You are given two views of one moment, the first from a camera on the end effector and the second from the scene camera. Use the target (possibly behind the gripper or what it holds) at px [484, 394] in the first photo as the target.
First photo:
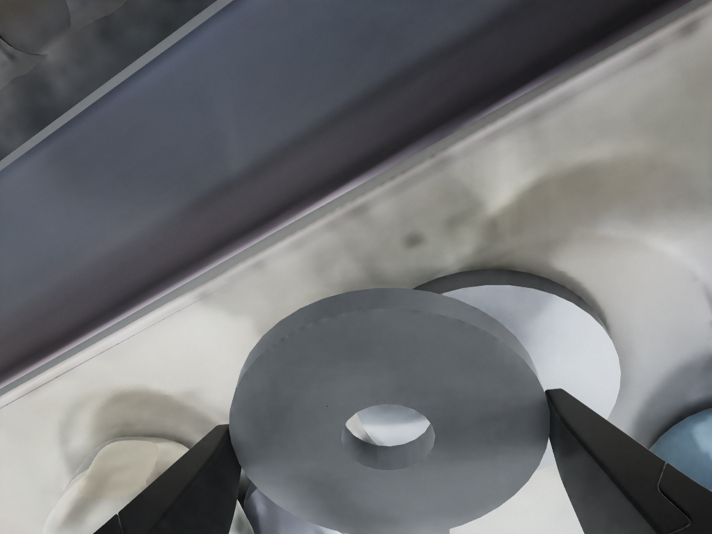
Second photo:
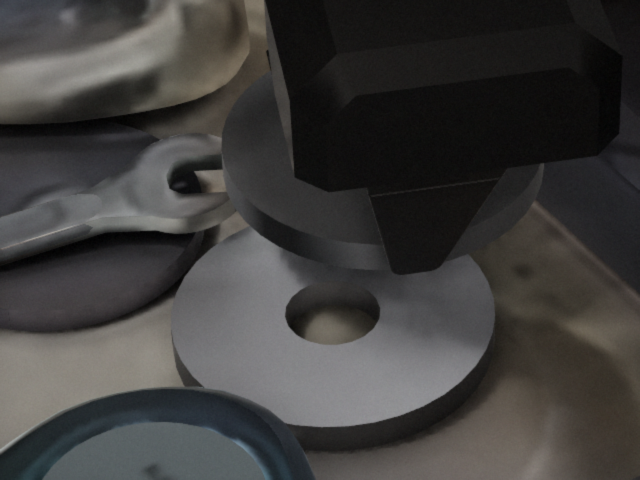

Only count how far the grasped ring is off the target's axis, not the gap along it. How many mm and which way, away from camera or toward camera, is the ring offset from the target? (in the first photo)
16.5 mm toward the camera.
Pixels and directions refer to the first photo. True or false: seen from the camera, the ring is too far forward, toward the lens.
True
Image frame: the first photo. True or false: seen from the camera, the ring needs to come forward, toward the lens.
False
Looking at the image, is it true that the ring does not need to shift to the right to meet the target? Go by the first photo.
No
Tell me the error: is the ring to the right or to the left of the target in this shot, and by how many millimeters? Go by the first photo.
To the left, 25.6 millimeters
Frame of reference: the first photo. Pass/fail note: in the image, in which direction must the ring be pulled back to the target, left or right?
Right
